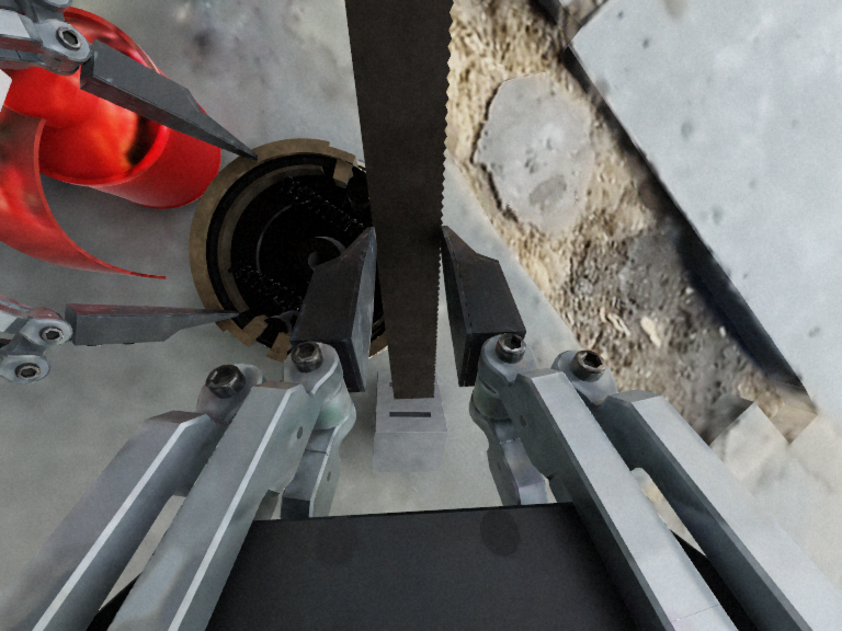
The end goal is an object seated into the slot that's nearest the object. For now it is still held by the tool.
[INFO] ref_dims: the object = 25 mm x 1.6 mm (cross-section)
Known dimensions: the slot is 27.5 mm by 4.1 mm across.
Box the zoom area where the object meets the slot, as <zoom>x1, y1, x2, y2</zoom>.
<zoom>340, 250, 530, 440</zoom>
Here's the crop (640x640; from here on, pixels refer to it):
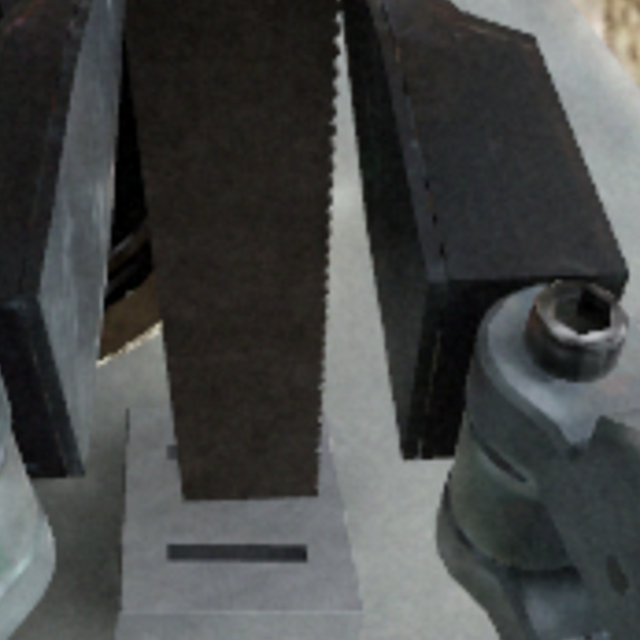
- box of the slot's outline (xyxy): [167, 544, 308, 561]

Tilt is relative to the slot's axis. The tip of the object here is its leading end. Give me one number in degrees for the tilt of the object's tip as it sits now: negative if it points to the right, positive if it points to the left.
-6°
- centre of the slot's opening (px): (237, 552)
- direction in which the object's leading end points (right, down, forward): [0.00, 0.73, 0.69]
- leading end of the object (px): (250, 495)
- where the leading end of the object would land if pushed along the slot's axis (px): (240, 563)

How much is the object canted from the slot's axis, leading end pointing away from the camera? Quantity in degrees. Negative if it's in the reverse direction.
13

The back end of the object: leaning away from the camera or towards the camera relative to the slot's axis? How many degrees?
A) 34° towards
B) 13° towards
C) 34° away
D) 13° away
B

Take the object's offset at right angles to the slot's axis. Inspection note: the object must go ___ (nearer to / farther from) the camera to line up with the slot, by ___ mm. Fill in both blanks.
Farther from, 2.6 mm

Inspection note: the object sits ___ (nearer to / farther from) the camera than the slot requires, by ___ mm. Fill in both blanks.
Nearer to, 2.6 mm
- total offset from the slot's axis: 0.0027 m
